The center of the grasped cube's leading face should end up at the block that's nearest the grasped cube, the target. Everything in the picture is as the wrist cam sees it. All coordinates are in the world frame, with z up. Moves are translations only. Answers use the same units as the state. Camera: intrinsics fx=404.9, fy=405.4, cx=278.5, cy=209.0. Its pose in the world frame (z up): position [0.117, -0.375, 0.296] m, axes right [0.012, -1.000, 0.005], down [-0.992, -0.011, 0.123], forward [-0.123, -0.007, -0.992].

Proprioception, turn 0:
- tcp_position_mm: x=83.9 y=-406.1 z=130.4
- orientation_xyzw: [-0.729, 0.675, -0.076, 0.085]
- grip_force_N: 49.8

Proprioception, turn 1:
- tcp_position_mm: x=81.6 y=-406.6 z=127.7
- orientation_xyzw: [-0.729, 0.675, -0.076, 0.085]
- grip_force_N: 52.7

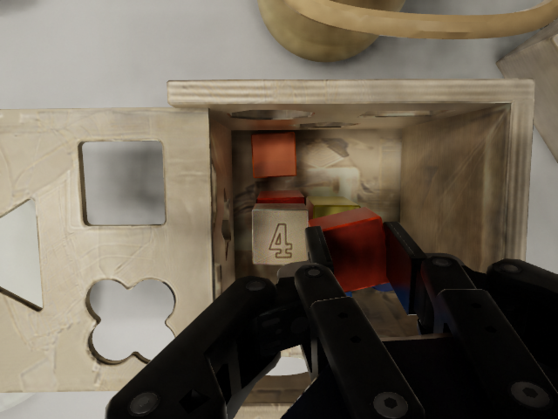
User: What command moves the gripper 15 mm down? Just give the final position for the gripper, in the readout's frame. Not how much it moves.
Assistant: x=81.6 y=-406.6 z=112.7
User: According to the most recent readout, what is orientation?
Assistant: [-0.729, 0.675, -0.076, 0.085]
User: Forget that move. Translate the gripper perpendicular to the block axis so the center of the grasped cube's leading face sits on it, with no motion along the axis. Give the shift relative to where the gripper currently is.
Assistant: x=-1.6 y=-3.5 z=0.0
